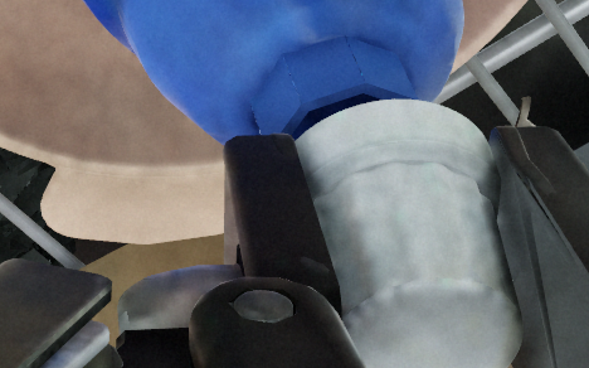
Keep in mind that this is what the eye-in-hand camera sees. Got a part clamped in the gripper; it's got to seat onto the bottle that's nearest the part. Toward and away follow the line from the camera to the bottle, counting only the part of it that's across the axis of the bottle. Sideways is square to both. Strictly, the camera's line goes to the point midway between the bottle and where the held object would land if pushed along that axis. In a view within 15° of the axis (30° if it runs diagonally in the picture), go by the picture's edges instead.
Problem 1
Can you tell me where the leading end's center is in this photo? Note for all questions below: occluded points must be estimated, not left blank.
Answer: [380, 179]
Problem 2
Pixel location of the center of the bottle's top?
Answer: [349, 148]
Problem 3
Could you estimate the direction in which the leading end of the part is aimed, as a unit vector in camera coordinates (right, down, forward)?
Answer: [-0.04, -0.63, 0.78]
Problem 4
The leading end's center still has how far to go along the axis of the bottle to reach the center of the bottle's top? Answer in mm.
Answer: 9.2 mm
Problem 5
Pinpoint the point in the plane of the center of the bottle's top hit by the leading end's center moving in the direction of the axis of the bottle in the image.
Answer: [357, 123]
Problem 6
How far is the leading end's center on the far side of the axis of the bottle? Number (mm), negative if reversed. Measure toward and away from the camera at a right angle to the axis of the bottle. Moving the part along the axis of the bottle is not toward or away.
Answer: -3.4
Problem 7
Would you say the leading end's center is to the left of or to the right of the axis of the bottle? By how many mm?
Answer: Right, 1.9 mm
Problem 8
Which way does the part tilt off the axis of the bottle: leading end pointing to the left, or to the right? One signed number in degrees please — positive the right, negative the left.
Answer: +6
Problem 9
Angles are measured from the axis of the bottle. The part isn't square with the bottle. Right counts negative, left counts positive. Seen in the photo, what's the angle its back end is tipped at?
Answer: 6°
